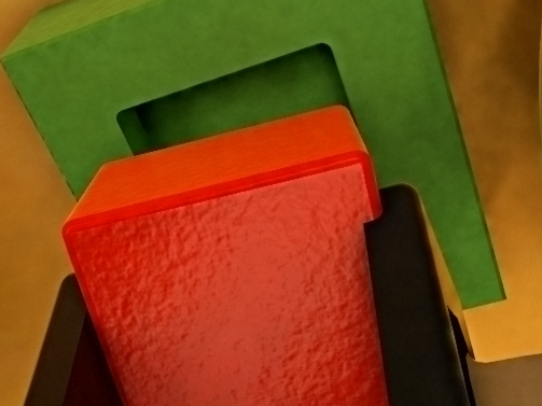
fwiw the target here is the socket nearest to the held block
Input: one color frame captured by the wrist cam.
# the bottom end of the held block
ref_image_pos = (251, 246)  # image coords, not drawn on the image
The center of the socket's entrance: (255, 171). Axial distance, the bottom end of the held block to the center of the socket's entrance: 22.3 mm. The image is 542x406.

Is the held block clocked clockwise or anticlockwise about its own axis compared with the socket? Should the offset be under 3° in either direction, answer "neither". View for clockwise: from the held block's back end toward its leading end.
clockwise
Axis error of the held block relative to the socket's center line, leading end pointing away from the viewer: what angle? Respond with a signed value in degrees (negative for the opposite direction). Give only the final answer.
12
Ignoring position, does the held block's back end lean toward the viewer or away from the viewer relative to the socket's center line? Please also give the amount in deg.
12° toward
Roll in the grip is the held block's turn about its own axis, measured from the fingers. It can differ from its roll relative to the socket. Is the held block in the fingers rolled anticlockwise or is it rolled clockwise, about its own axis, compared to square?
clockwise
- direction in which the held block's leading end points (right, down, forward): [0.06, -0.33, 0.94]
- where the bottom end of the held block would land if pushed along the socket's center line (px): (256, 172)
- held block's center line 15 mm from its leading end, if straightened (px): (246, 311)
